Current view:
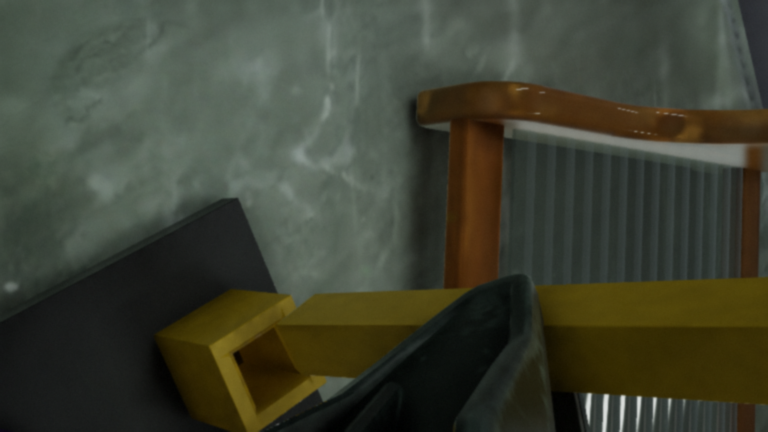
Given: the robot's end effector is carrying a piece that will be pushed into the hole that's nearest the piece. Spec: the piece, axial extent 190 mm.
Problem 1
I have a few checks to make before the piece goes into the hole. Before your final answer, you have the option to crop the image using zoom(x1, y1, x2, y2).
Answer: zoom(200, 182, 450, 432)
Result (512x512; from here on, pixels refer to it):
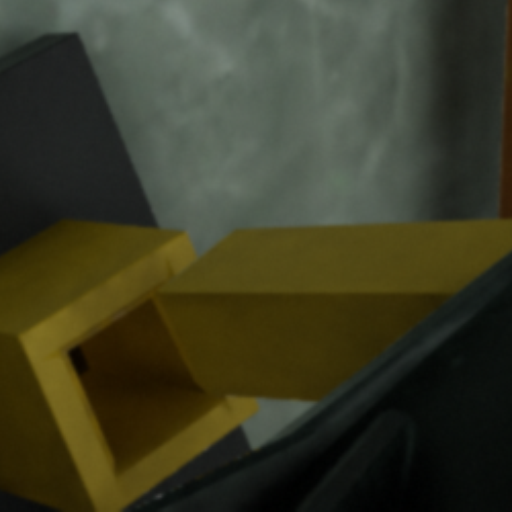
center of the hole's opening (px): (145, 375)
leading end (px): (207, 310)
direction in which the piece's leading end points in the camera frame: [-0.69, 0.08, 0.72]
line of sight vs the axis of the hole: 33°
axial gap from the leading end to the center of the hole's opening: 12 mm
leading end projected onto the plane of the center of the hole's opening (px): (151, 302)
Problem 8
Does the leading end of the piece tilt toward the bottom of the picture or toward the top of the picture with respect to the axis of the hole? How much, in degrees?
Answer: down, 5°
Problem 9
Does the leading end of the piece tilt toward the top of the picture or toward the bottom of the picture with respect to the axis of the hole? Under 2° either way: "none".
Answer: down
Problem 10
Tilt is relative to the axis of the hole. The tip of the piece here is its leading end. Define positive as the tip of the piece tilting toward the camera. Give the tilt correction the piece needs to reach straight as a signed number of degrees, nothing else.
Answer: -3
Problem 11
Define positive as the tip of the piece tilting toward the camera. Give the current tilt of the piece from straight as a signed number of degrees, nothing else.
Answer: 3
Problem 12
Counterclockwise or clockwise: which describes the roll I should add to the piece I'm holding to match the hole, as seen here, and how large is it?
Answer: Clockwise, 4°.
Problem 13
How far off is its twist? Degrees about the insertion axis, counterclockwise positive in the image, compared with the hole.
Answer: +4
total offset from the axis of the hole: 9 mm
